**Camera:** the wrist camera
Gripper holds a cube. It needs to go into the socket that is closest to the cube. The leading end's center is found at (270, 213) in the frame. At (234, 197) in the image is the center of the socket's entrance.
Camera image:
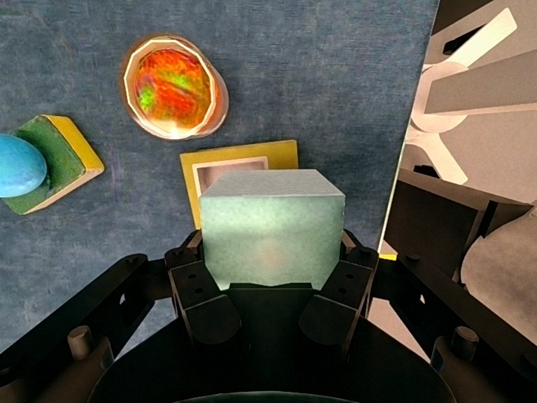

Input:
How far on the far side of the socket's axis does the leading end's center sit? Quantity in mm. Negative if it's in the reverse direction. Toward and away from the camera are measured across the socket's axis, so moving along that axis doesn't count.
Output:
-16.4

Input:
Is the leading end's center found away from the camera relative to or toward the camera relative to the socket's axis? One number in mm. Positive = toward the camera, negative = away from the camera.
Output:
+16.4

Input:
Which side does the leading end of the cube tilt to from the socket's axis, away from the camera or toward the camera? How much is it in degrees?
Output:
0 deg

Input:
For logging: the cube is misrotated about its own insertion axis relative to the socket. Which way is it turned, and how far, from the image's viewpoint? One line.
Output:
clockwise 5 degrees

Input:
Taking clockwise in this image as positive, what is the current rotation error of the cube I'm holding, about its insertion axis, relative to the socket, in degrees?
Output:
+5°

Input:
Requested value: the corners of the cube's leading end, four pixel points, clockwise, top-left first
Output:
(223, 170), (316, 168), (312, 252), (229, 253)

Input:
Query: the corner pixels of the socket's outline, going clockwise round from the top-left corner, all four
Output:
(195, 168), (263, 160), (270, 224), (208, 231)

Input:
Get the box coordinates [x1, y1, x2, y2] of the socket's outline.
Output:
[195, 160, 270, 231]

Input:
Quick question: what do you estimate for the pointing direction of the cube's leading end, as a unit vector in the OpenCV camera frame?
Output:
[0.01, -0.29, 0.96]

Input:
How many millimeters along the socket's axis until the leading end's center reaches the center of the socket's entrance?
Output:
Unclear at this size: roughly 50 to 77 mm. A closer look would settle it.

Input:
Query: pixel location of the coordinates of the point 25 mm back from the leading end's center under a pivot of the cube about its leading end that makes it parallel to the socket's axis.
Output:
(270, 225)

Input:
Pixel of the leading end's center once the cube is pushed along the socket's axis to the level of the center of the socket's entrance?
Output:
(270, 191)

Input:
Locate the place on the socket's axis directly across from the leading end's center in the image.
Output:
(222, 220)
